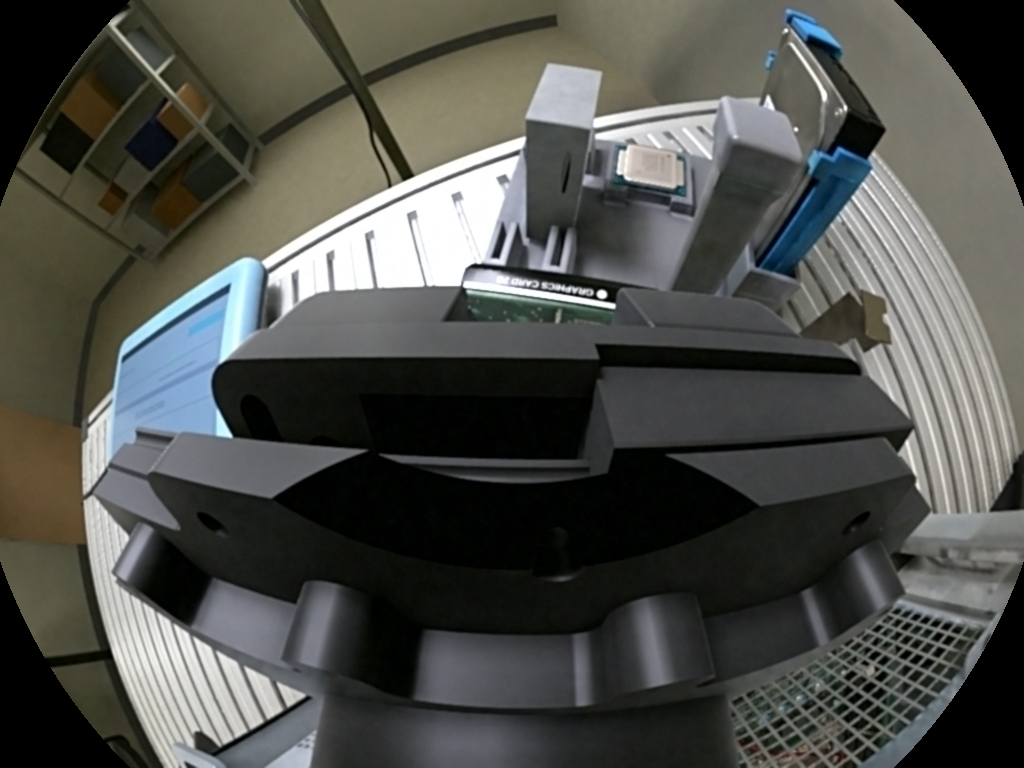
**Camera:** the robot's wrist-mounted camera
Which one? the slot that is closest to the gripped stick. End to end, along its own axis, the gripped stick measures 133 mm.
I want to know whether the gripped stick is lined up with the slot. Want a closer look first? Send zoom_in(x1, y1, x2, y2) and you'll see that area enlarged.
zoom_in(430, 110, 710, 390)
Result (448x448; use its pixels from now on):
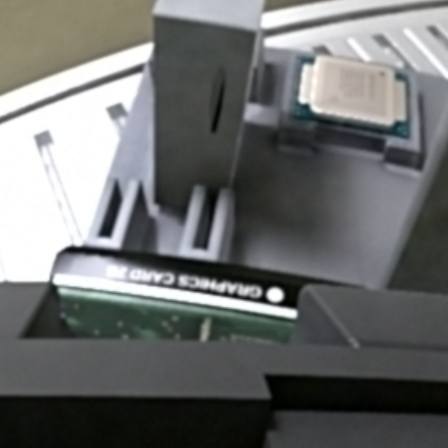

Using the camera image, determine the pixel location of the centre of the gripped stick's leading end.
[204, 337]

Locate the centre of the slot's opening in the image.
[216, 101]

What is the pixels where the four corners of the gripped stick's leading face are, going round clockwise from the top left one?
[206, 312], [212, 313], [202, 358], [197, 357]

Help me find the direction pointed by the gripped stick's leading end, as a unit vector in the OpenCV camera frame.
[0.23, -0.95, 0.22]

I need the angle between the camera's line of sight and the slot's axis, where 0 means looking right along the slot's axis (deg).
44

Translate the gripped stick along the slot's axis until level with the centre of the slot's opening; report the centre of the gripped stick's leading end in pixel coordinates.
[247, 123]

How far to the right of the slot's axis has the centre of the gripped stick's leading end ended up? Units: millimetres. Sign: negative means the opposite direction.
11.7

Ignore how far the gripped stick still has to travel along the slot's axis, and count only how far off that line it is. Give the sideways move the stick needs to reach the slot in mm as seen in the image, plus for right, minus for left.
-11.7 mm

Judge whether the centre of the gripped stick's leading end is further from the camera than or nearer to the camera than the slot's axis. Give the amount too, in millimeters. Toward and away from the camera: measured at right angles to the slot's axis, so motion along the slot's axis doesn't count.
6.9 mm further

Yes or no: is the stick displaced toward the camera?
No
